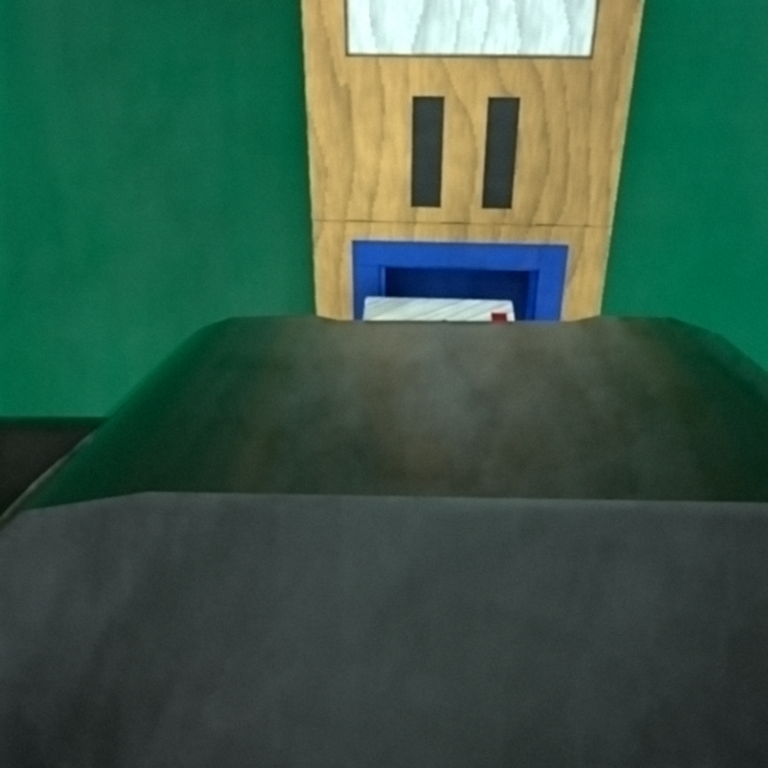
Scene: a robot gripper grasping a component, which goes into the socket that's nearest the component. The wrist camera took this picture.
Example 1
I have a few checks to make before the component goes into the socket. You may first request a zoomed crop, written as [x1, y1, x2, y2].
[240, 160, 630, 550]
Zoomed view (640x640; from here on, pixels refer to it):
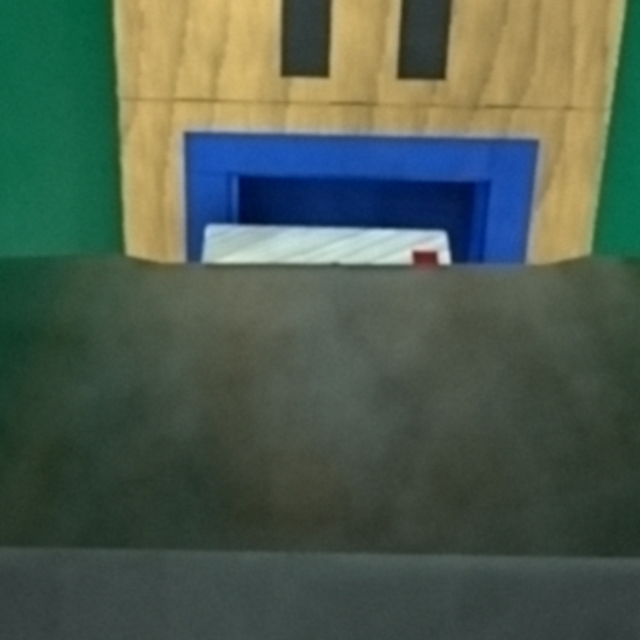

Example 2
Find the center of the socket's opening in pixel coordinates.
(353, 291)

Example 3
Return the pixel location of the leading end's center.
(321, 324)

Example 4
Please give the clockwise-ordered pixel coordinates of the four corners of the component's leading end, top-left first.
(206, 223), (446, 229), (426, 416), (208, 410)

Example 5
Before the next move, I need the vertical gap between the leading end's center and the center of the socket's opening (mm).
3 mm

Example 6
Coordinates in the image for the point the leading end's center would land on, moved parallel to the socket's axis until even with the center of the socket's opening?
(321, 314)

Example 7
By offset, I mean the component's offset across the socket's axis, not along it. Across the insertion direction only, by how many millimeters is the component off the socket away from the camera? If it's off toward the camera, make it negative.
+3 mm

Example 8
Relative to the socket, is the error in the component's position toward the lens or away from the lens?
Away from the lens

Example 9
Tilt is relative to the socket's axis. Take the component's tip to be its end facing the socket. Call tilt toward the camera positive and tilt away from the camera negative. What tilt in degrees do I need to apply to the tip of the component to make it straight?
-5.3°

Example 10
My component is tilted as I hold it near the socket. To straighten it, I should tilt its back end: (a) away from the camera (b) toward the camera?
b
